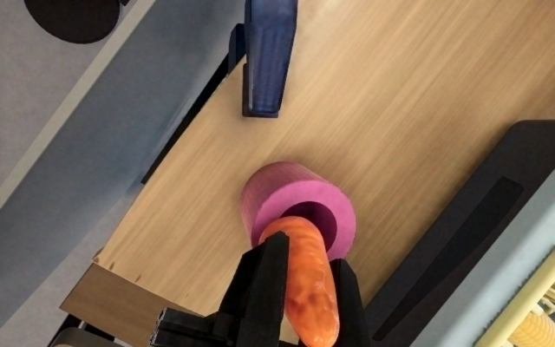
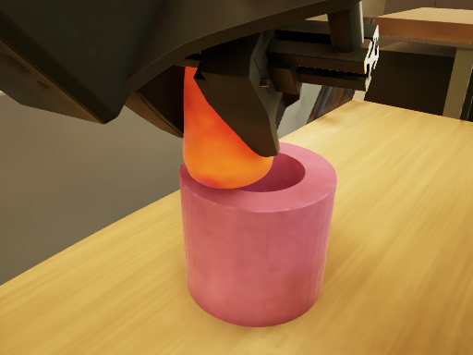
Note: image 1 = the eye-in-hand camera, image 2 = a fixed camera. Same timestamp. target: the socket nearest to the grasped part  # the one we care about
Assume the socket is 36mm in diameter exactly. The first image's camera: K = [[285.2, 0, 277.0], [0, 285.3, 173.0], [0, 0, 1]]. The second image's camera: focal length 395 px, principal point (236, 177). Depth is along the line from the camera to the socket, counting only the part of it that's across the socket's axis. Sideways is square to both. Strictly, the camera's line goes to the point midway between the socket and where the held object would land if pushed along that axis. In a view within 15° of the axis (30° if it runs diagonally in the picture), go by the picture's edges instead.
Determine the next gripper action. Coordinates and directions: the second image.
Tilt the grasped part's tail end 4 degrees to the right and 10 degrees away from the viewer, pivoting on its leading end. Shift the grasped part 10.4 mm to the right and 2.3 mm away from the viewer. Then slide it straight in.
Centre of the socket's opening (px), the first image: (306, 233)
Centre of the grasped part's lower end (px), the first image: (288, 240)
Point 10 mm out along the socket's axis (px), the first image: (312, 241)
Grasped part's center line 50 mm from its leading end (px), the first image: (317, 323)
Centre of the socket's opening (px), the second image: (257, 168)
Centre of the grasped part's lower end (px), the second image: (229, 164)
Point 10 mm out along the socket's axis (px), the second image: (258, 144)
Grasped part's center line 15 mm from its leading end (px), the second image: (227, 129)
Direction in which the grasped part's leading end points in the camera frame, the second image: [0.06, 0.79, 0.60]
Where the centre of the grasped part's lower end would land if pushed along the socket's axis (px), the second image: (229, 170)
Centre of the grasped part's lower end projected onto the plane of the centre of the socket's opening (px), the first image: (287, 238)
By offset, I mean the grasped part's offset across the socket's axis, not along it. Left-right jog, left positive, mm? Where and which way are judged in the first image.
-9.9 mm
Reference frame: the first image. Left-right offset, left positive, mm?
9.9 mm
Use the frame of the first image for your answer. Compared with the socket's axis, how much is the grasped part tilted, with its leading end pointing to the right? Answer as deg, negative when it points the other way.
8
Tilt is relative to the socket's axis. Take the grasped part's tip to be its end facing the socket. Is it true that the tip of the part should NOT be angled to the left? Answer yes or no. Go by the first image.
no
